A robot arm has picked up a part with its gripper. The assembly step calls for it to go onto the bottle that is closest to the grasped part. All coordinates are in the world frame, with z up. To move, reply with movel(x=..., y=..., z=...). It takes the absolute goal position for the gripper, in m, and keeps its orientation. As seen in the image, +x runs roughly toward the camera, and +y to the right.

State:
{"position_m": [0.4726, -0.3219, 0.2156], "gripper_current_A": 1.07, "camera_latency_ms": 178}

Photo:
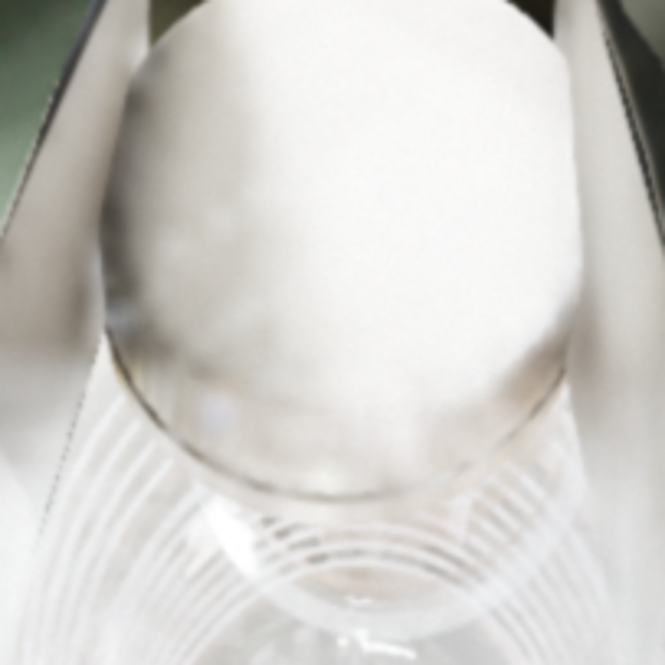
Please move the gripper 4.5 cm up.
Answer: movel(x=0.4726, y=-0.3219, z=0.2606)
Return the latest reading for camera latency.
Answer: 178 ms
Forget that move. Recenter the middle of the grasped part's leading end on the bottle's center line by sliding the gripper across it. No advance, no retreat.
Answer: movel(x=0.4706, y=-0.3183, z=0.2156)
